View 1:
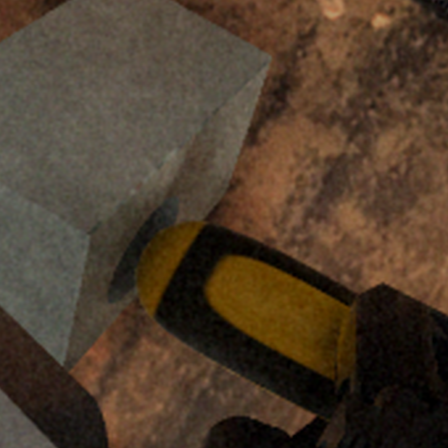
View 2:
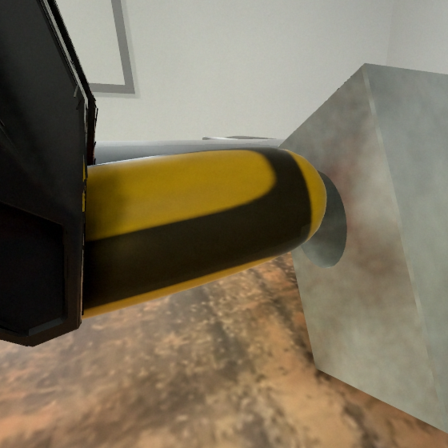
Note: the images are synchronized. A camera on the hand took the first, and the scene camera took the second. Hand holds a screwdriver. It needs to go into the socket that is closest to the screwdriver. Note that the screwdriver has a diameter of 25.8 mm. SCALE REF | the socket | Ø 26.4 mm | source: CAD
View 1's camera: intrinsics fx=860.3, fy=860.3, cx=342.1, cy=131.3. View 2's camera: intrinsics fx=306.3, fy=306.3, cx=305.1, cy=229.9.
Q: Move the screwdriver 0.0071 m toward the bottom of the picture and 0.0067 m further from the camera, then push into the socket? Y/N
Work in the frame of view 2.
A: No. Swing the screwdriver's rear end 5° toward the top of the picture, pivoting on its leading end. Then make that move, and push it straight in.
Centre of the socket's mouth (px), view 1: (144, 249)
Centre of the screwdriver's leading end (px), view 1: (143, 250)
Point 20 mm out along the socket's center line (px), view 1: (223, 296)
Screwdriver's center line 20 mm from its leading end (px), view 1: (229, 296)
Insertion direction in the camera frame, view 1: [-0.87, -0.48, 0.12]
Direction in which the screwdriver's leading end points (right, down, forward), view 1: [-0.88, -0.47, 0.03]
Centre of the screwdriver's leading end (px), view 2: (318, 191)
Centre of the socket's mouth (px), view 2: (316, 220)
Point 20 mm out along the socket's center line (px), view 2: (245, 232)
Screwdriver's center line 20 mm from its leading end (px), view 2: (240, 208)
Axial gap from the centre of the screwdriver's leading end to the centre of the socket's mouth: 0.0023 m
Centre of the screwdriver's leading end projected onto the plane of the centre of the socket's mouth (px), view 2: (326, 190)
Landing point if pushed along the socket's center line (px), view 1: (134, 244)
